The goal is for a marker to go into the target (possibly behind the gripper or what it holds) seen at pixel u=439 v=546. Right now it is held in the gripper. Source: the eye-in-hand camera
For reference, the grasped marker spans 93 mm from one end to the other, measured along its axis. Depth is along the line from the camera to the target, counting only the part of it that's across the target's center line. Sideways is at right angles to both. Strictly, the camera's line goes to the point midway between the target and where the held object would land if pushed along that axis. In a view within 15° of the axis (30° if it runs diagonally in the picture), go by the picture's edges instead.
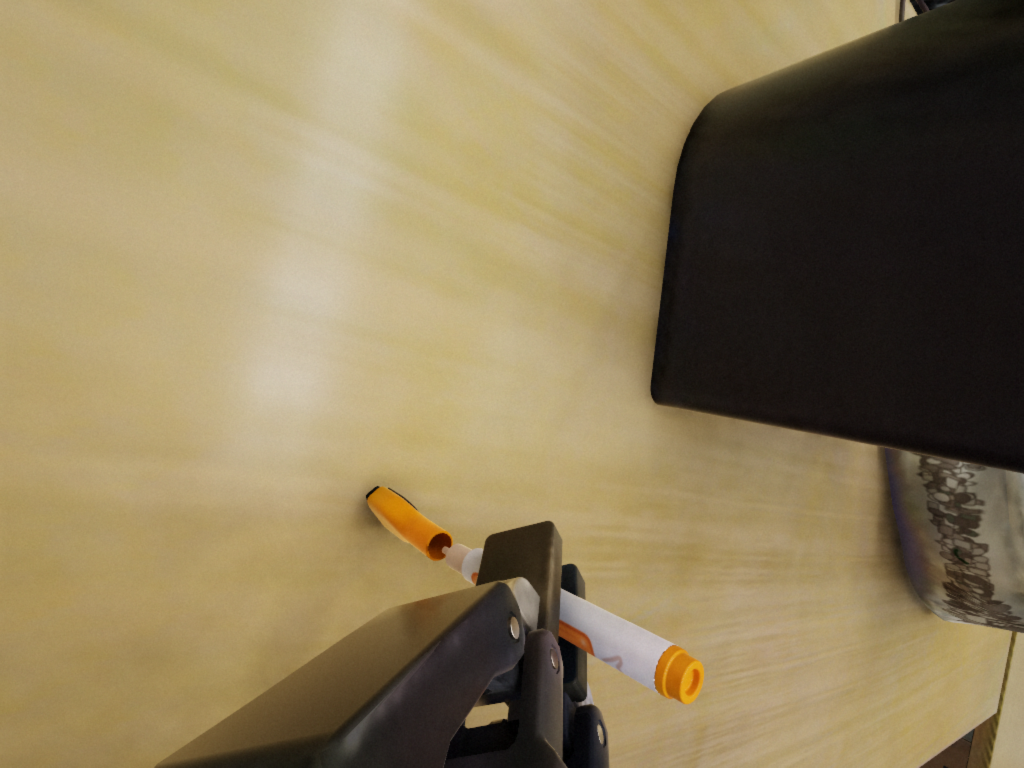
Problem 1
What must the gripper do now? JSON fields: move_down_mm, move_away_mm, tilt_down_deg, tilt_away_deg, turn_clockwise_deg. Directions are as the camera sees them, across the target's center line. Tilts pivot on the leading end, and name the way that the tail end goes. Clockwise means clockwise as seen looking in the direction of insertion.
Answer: {"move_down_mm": -0.2, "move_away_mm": -0.3, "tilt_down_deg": 4, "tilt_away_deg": -1, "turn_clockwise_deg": 0}
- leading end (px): (443,549)
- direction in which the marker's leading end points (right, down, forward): [-0.63, -0.07, 0.77]
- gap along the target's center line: 2.2 mm
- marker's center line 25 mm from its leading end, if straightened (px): (484,578)
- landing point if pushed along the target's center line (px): (440,546)
